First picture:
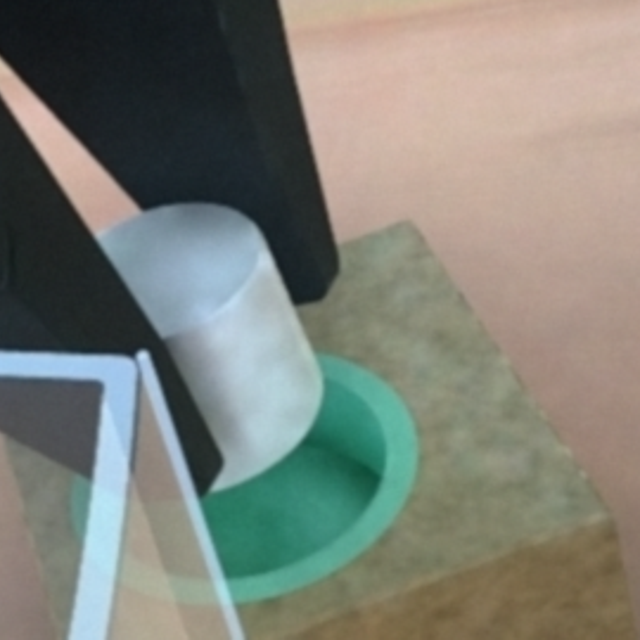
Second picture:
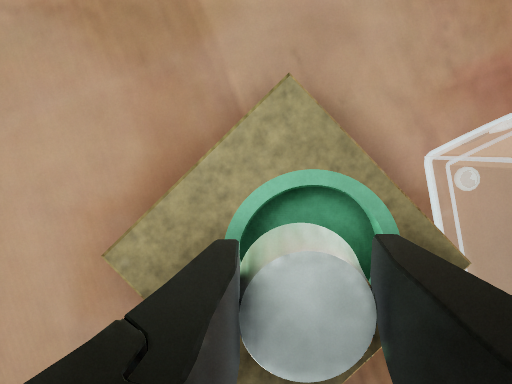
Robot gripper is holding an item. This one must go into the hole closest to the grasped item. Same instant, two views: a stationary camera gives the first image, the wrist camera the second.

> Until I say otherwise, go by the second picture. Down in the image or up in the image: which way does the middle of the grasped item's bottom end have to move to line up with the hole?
up

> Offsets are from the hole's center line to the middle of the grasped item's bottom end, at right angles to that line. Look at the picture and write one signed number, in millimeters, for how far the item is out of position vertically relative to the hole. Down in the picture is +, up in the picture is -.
+3.7 mm

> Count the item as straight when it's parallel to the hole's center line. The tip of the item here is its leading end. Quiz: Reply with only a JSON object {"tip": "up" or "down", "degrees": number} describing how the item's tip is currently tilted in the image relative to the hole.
{"tip": "up", "degrees": 5}

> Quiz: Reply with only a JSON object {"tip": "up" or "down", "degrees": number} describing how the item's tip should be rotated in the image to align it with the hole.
{"tip": "down", "degrees": 5}

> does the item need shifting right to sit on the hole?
yes

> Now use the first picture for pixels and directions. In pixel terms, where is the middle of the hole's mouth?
[240, 468]

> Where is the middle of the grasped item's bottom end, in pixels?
[211, 413]

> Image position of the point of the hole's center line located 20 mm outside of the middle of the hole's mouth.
[191, 312]

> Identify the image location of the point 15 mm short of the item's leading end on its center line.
[162, 296]

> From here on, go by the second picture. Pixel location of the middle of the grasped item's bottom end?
[299, 283]

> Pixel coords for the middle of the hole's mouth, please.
[312, 259]

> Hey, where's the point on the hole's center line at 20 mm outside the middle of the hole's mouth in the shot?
[323, 282]

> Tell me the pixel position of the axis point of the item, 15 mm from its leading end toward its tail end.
[306, 311]

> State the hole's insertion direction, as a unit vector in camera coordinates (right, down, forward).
[0.01, -0.07, 1.00]

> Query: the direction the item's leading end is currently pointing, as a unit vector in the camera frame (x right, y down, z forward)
[0.00, -0.15, 0.99]

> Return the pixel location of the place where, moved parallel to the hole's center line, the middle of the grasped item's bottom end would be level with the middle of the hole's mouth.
[298, 278]

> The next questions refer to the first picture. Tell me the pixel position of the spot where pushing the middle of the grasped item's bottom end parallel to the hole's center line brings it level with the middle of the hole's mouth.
[220, 442]
